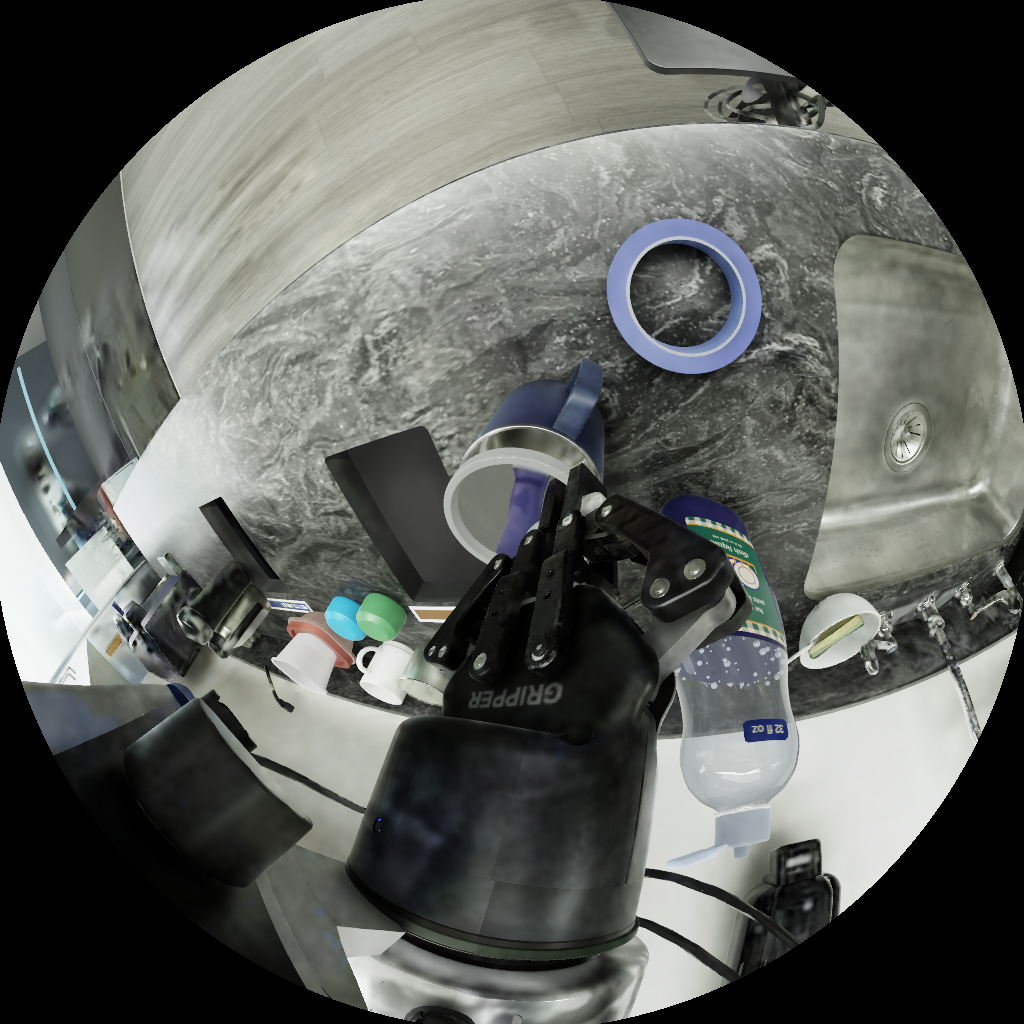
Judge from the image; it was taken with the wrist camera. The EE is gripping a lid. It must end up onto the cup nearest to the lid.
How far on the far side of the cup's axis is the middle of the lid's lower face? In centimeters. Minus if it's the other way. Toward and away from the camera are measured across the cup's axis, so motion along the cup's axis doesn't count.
0.62
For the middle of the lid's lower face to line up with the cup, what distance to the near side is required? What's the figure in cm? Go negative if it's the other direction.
0.62
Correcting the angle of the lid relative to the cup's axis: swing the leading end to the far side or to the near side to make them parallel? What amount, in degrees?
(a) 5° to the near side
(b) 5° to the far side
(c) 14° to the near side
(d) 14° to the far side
b
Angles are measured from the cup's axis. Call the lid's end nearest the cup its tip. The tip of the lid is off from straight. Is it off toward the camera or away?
toward
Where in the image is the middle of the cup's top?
(527, 494)
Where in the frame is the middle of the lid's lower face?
(522, 515)
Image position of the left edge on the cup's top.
(457, 470)
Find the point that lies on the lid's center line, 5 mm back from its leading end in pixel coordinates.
(520, 521)
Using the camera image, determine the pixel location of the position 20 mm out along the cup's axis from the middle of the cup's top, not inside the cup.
(520, 514)
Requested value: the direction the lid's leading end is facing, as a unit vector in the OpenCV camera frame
[0.25, -0.65, 0.72]
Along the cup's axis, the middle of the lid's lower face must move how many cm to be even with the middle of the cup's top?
1.24 cm
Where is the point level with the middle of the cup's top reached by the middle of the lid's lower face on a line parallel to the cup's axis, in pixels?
(526, 503)
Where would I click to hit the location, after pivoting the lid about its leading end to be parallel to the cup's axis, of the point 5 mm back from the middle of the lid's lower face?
(520, 520)
